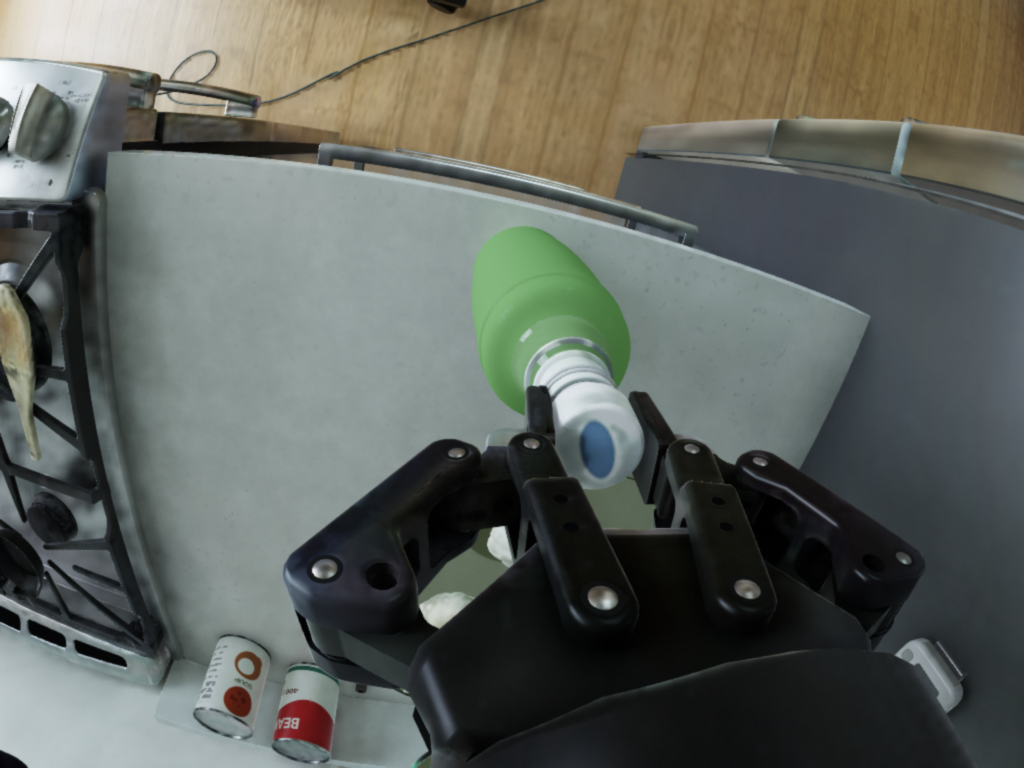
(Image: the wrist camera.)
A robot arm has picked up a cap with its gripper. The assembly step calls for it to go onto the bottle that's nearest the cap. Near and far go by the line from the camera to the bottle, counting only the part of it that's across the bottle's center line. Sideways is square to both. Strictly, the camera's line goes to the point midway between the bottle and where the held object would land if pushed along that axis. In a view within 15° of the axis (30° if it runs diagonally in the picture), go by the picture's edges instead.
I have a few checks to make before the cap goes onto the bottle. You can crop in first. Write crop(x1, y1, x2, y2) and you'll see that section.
crop(510, 330, 680, 500)
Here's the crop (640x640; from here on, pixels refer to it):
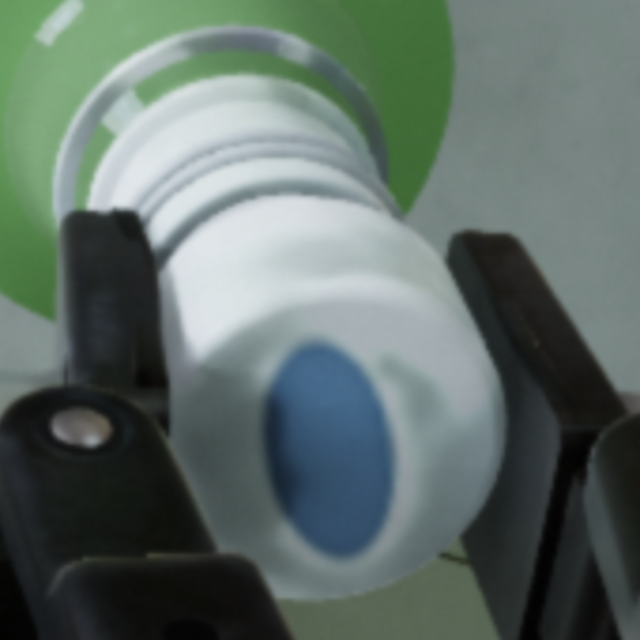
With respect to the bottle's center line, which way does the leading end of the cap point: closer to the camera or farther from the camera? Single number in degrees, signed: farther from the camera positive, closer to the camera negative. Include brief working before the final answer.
If it were straight, the cap would be seen about 34° from end-on
It's seen about 29° from end-on
Its back end leans 34 - 29 = 5° closer to the camera, so its leading end points farther from the camera
So: 5
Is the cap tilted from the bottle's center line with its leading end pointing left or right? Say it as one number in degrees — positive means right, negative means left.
3
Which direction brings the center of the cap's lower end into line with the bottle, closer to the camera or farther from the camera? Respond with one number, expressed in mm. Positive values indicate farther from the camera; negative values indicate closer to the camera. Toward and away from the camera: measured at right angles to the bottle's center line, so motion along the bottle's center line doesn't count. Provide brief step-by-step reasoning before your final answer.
Leading end at [299, 355], bottle at [276, 309]
Gap along the axis ≈ 3.6 mm
Pushed straight on, it lands at [289, 335]
Its miss has a component of 29.3 px farther from the camera
Scale that way ≈ 9.55 px/mm
Offset = 29.3 / 9.55 = 3.1 mm
So: -3.1
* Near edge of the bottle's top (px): [222, 190]
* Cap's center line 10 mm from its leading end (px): [316, 411]
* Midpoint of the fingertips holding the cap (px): [281, 322]
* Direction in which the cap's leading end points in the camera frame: [-0.01, -0.39, 0.92]
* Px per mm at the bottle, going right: 11.4
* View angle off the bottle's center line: 32 degrees
